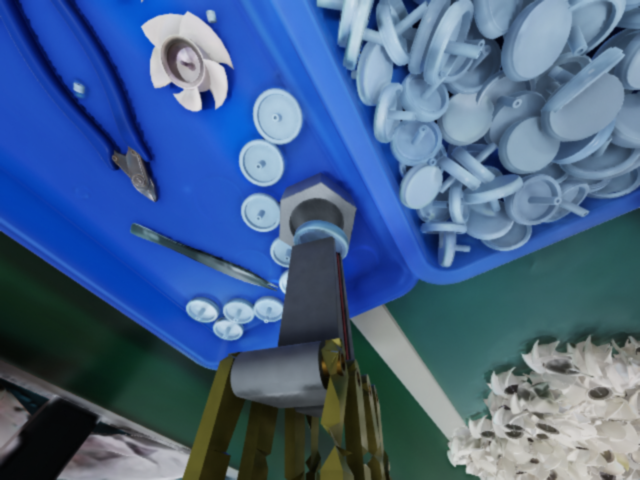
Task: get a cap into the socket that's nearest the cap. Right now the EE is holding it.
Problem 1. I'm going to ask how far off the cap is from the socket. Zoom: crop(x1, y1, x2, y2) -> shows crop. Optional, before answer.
crop(250, 160, 380, 290)
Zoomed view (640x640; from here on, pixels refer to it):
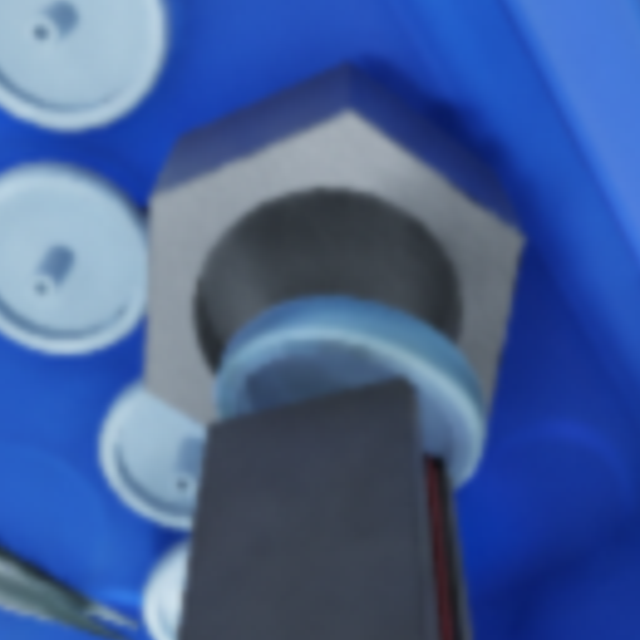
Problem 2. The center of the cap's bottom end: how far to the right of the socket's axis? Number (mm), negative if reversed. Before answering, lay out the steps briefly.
Leading end at [356, 389], socket at [328, 318]
Gap along the axis ≈ 24.1 mm
Pushed straight in, it lands at [352, 307]
Its miss has a component of 24.9 px to the right
Scale that way ≈ 7.18 px/mm
Offset = 24.9 / 7.18 = 3.5 mm
Answer: 3.5
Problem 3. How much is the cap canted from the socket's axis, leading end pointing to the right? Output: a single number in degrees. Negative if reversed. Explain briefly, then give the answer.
Leading end at [356, 389]
10 mm back along its center line: [337, 453]
If it were straight, that would be at [358, 431]
The difference has a component of 21.1 px to the left
At about 8.88 px/mm, that's 21.1 / 8.88 = 2.4 mm
Its tail end leans asin(2.4 / 10) = 14° that way, so its leading end points to the right
Answer: 14
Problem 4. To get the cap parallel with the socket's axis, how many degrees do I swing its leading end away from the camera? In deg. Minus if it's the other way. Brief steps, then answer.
Leading end at [356, 389]
10 mm back along its center line: [337, 453]
If it were straight, that would be at [358, 431]
The difference has a component of 26.1 px further from the camera
At about 7.63 px/mm, that's 26.1 / 7.63 = 3.4 mm
Its tail end leans asin(3.4 / 10) = 20° that way, so its leading end points nearer to the camera
Answer: 20
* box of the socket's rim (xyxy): [193, 187, 463, 434]
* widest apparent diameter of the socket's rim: 269 px
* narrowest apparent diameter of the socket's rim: 245 px
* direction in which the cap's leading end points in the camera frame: [0.22, -0.74, 0.64]
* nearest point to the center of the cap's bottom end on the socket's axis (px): [327, 400]
